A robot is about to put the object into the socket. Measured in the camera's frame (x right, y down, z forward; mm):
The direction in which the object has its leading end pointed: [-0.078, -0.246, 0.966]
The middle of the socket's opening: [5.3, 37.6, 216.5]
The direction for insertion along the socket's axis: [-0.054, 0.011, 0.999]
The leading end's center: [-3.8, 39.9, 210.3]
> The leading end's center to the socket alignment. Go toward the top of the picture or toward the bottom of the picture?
Up
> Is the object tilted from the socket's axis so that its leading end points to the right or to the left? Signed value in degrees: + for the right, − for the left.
-2
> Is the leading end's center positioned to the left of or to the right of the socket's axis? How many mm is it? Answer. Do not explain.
Left, 9.4 mm
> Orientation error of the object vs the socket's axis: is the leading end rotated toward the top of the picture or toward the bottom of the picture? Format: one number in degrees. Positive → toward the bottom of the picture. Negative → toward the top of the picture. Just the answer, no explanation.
-15
